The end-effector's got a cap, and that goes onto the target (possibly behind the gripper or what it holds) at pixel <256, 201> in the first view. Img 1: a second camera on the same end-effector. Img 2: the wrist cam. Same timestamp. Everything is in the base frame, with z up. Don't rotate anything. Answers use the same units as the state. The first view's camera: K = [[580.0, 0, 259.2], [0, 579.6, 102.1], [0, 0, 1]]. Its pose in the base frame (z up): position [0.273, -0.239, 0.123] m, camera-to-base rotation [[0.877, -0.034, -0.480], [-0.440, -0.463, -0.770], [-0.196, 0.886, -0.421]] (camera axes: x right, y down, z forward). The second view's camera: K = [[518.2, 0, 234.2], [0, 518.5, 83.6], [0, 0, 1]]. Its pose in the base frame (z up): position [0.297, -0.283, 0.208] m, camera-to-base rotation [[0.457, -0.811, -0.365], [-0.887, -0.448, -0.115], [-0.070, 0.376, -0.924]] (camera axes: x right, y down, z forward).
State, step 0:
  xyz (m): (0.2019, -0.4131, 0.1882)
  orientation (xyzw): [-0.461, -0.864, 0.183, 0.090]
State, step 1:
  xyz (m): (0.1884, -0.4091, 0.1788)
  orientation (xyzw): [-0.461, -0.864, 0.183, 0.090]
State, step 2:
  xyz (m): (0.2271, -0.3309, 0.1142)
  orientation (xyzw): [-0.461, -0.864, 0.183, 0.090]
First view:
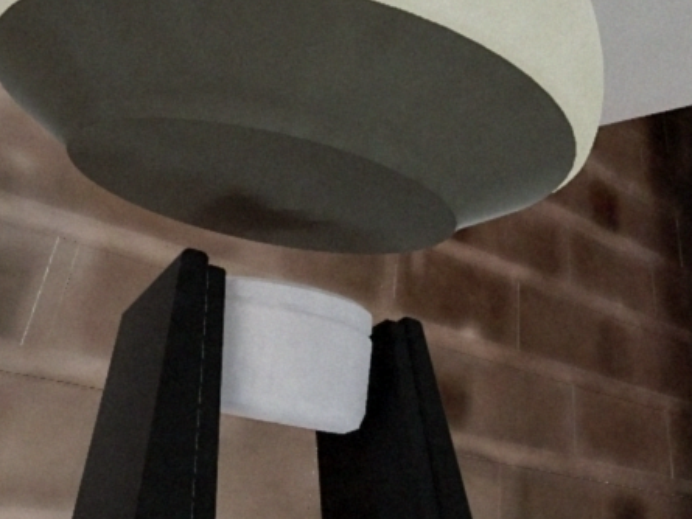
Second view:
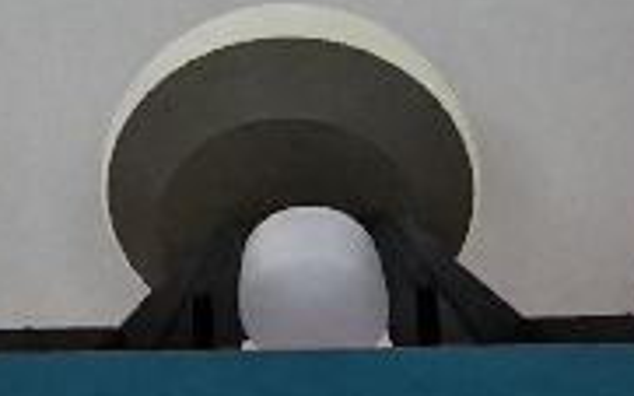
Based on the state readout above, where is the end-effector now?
(0.2271, -0.3309, 0.1142)
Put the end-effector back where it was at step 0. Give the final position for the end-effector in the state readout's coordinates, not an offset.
(0.2019, -0.4131, 0.1882)
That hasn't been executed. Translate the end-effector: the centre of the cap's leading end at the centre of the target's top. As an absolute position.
(0.2201, -0.3291, 0.0977)
